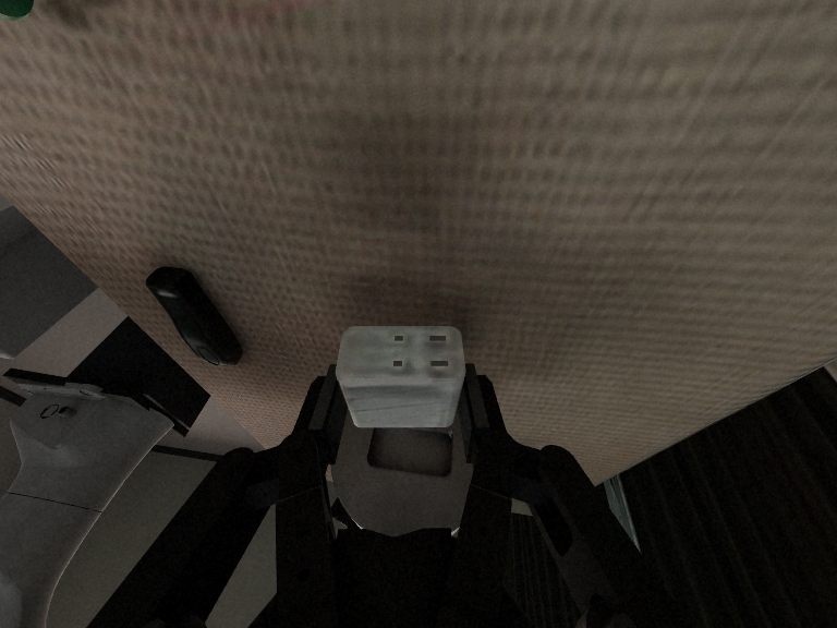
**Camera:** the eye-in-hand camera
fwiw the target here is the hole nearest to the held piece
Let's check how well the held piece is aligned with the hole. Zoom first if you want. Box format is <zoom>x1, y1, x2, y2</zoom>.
<zoom>290, 300, 530, 540</zoom>
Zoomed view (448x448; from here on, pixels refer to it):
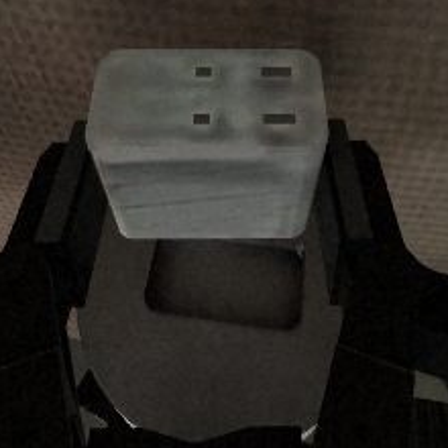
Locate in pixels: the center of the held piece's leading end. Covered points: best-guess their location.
(213, 192)
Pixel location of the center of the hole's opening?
(226, 274)
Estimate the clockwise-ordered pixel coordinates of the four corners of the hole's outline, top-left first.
(160, 221), (305, 240), (300, 333), (140, 310)
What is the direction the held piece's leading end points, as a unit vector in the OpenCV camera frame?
[-0.01, 0.65, 0.76]
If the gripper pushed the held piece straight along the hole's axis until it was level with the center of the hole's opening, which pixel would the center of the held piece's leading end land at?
(216, 274)
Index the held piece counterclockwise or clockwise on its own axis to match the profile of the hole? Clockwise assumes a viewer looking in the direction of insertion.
Clockwise
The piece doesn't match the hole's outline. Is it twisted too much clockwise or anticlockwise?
anticlockwise
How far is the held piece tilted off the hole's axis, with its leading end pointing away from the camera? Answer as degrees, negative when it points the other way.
0.6
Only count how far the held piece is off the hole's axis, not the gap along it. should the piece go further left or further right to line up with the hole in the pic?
further right
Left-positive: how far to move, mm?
-3.8 mm
